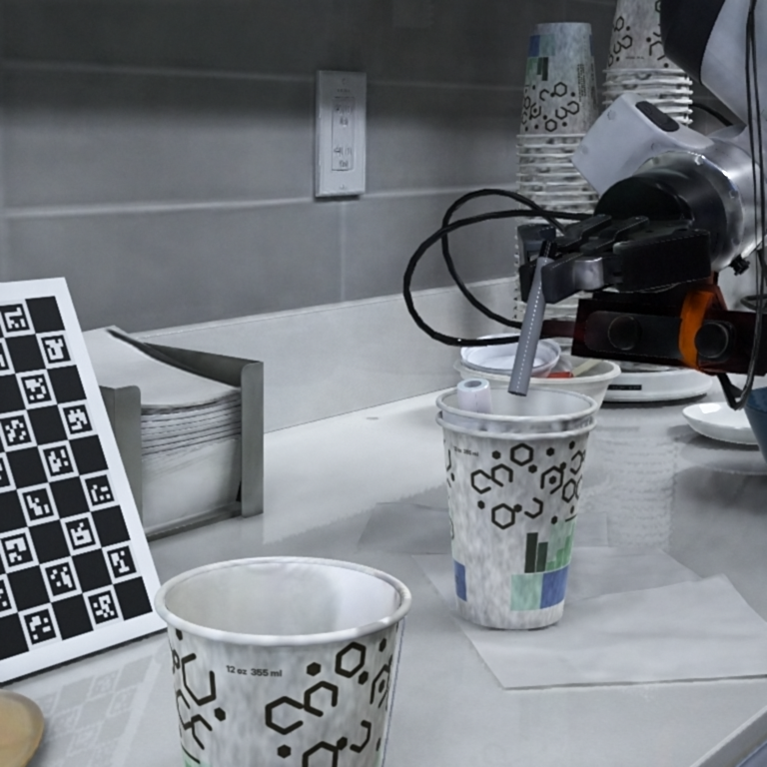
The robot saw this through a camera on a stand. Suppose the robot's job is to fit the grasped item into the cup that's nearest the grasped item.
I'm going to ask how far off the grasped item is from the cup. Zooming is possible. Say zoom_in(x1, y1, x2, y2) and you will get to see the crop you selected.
zoom_in(410, 220, 710, 520)
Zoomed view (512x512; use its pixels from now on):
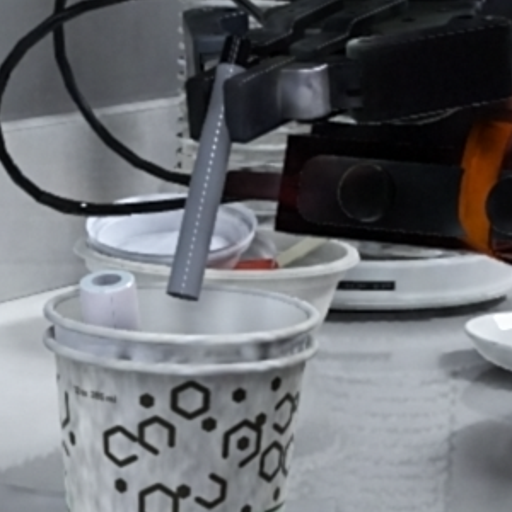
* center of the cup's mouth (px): [180, 309]
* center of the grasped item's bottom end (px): [182, 296]
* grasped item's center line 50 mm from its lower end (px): [214, 150]
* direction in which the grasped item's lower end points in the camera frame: [-0.22, 0.96, -0.16]
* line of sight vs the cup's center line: 79°
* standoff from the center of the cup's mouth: 0.43 cm
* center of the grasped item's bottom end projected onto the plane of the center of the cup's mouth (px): [181, 309]
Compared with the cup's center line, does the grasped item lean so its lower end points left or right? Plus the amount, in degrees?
left, 10°
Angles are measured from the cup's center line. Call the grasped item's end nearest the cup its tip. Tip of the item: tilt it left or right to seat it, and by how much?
Right by 10°
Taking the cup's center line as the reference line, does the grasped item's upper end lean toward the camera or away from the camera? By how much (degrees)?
away, 21°
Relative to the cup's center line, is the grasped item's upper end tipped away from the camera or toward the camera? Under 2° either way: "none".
away
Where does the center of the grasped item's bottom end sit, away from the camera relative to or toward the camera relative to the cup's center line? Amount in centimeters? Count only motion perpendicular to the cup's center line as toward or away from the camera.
Can't tell exactly from this view: somewhere between 0.30 cm toward and 0.90 cm away. A closer look or another angle would help.
